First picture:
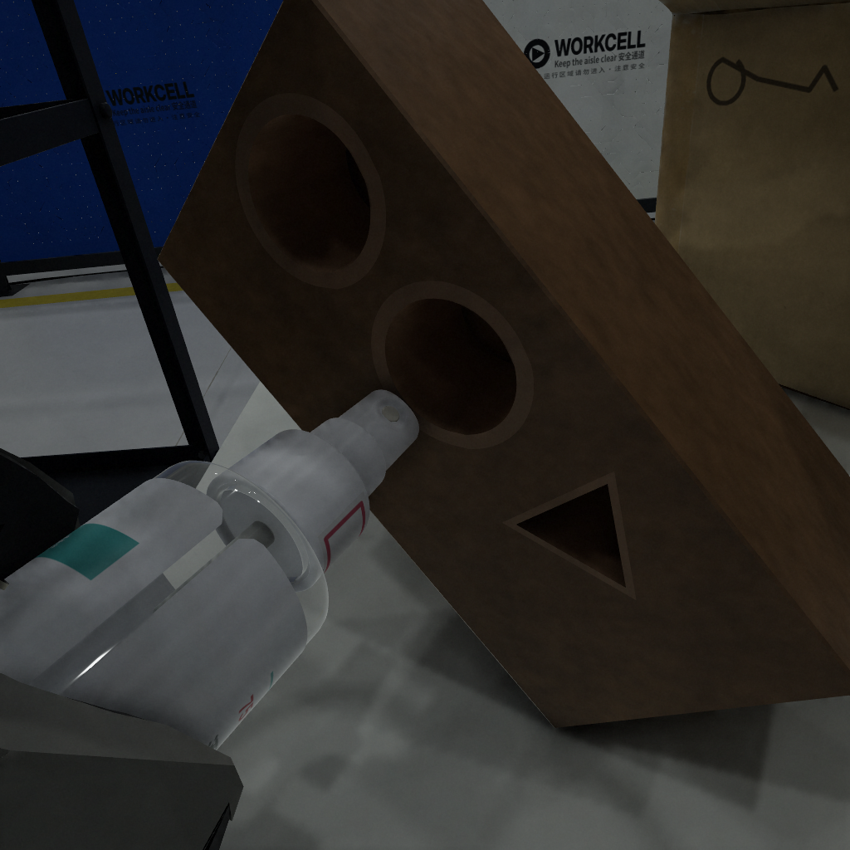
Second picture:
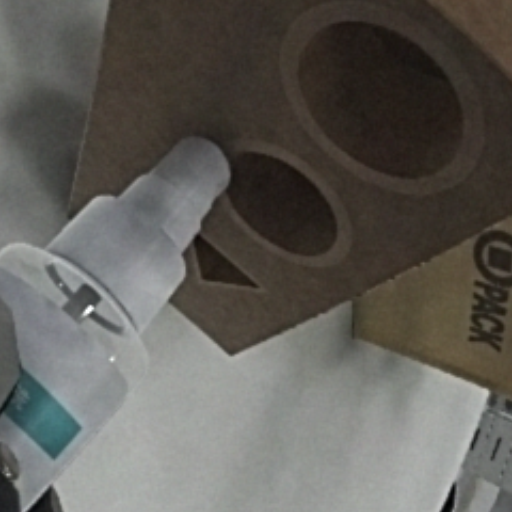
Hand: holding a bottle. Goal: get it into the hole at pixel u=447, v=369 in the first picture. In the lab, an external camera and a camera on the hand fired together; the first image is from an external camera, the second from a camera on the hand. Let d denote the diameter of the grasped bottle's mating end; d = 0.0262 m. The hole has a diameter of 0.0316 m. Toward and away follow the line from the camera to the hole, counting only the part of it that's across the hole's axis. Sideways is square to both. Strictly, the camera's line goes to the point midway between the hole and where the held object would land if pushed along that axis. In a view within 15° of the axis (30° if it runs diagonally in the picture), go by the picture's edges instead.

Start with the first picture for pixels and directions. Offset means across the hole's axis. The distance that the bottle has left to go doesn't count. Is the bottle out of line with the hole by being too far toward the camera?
No

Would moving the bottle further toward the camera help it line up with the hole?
Yes
